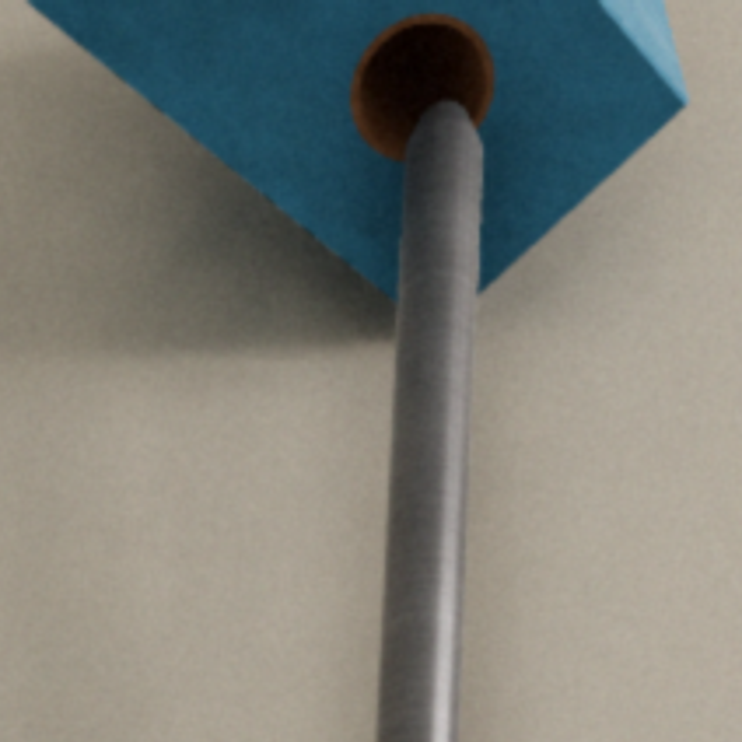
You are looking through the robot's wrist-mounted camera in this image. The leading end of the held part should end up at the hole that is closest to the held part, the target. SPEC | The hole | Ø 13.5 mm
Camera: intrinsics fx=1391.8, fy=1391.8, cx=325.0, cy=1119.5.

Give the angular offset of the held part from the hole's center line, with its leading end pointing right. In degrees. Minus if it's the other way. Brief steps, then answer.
Leading end at (445, 120)
50 mm back along its center line: (425, 555)
If it were straight, that would be at (511, 501)
The difference has a component of 95.6 px left
At about 10.72 px/mm, that's 95.6 / 10.72 = 8.9 mm
Its tail end leans asin(8.9 / 50) = 10° that way, so its leading end points right
Final answer: 10
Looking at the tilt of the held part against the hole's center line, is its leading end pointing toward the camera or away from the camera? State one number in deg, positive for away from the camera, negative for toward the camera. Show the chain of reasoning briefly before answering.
Leading end at (445, 120)
50 mm back along its center line: (425, 555)
If it were straight, that would be at (511, 501)
The difference has a component of 40.5 px away from the camera
At about 7.44 px/mm, that's 40.5 / 7.44 = 5.4 mm
Its tail end leans asin(5.4 / 50) = 6° that way, so its leading end points toward the camera
Final answer: -6
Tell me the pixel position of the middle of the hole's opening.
(422, 91)
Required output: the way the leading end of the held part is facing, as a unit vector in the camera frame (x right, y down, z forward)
[0.05, -0.98, 0.19]
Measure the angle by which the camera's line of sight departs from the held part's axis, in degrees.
44°
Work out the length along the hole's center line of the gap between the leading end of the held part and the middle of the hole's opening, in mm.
4.4 mm
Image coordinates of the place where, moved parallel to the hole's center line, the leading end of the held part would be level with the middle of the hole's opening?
(440, 90)
